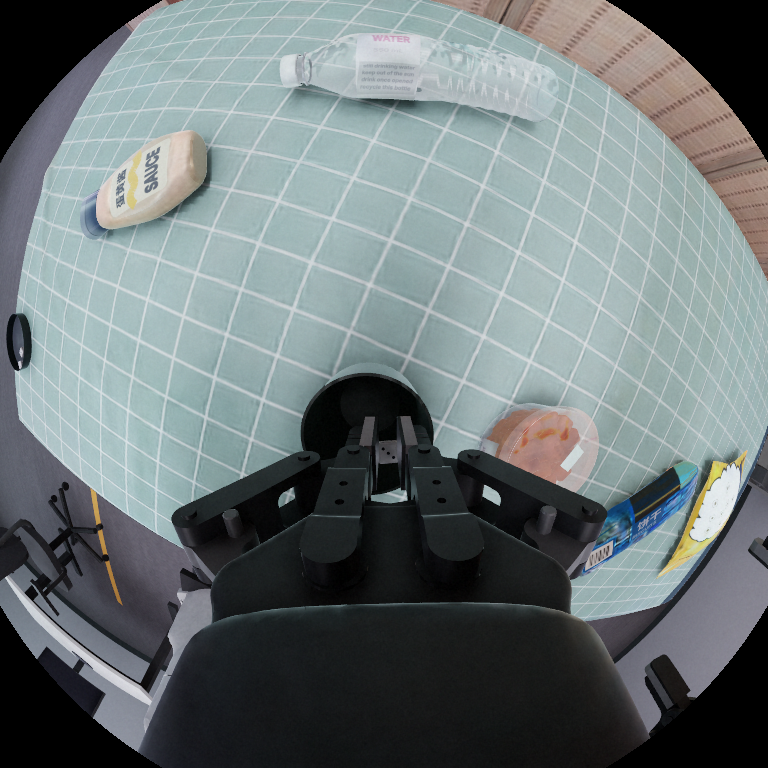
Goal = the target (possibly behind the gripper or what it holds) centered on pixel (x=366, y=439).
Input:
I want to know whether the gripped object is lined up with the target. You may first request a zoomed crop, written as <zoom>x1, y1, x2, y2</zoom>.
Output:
<zoom>260, 330, 540, 610</zoom>
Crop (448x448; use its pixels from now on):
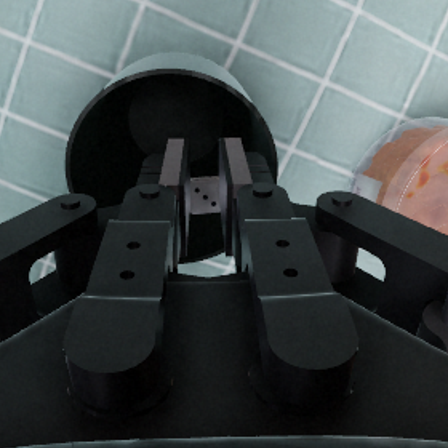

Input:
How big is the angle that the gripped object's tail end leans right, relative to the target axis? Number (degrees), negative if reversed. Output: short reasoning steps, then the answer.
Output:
Leading end at (204, 192)
10 mm back along its center line: (205, 196)
If it were straight, that would be at (205, 205)
The difference has a component of 0.5 px left
At about 3.05 px/mm, that's 0.5 / 3.05 = 0.2 mm
Its tail end leans asin(0.2 / 10) = 1° that way, so its leading end points right
=> -1

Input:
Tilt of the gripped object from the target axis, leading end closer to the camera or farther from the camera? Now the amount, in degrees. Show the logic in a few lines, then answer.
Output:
If it were straight, the gripped object would be seen about 26° from end-on
It's seen about 8° from end-on
Its tail end leans 26 - 8 = 18° closer to the camera, so its leading end points farther from the camera
=> farther, 18°

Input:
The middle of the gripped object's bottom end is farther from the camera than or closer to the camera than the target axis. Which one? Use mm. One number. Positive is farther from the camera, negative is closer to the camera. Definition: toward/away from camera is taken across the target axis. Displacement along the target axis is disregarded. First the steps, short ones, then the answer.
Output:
Leading end at (204, 192), target at (170, 174)
Gap along the axis ≈ 4.7 mm
Pushed straight in, it lands at (204, 186)
Its miss has a component of 11.7 px farther from the camera
Scale that way ≈ 2.56 px/mm
Offset = 11.7 / 2.56 = 4.6 mm
=> 4.6

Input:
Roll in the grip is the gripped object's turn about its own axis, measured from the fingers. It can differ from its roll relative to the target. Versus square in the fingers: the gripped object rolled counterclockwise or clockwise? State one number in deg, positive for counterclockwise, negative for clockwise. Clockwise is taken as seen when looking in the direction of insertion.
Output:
4
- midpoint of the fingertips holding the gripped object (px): (205, 175)
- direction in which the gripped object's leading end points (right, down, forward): [0.00, 0.08, 1.00]
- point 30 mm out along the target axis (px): (167, 214)
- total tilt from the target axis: 18°
